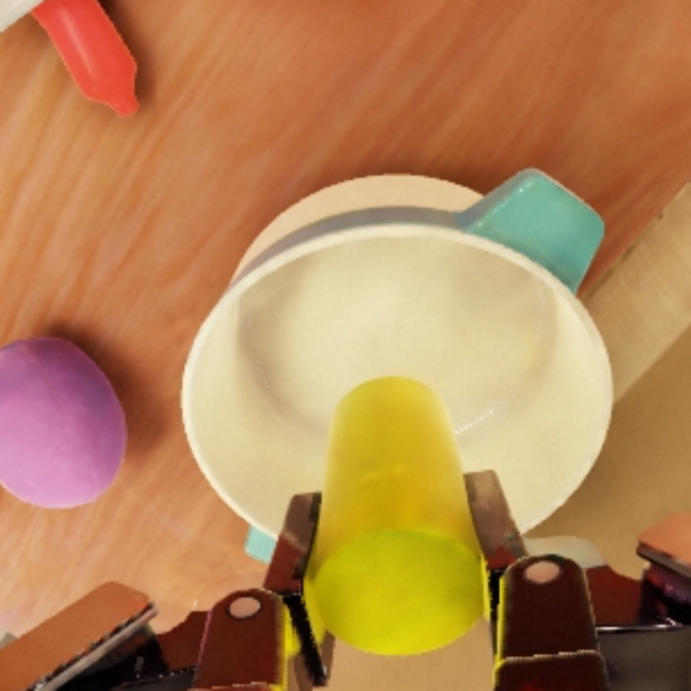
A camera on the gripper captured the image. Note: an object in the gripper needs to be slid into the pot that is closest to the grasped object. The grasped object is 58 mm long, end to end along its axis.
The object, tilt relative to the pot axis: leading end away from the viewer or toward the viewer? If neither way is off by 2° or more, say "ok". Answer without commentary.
Away
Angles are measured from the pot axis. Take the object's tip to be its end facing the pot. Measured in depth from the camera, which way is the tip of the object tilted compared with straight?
Away from the camera
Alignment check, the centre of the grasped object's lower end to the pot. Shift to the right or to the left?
Right
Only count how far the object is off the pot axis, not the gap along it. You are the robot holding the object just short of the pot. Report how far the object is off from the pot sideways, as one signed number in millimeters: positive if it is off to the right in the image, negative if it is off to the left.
-2.0 mm
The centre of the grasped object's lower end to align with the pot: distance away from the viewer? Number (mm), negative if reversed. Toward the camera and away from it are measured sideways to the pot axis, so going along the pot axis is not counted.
18.4
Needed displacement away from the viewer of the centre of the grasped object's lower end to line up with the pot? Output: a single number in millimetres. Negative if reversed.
18.4
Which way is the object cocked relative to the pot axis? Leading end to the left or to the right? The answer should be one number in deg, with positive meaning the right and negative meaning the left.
-1
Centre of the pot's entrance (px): [398, 433]
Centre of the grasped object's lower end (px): [390, 431]
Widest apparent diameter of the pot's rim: 414 px
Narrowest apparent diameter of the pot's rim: 326 px
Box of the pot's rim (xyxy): [189, 237, 603, 564]
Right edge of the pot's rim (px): [602, 421]
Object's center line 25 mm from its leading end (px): [393, 488]
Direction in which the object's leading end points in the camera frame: [0.00, -0.24, 0.97]
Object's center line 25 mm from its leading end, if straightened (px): [392, 505]
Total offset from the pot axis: 18.5 mm
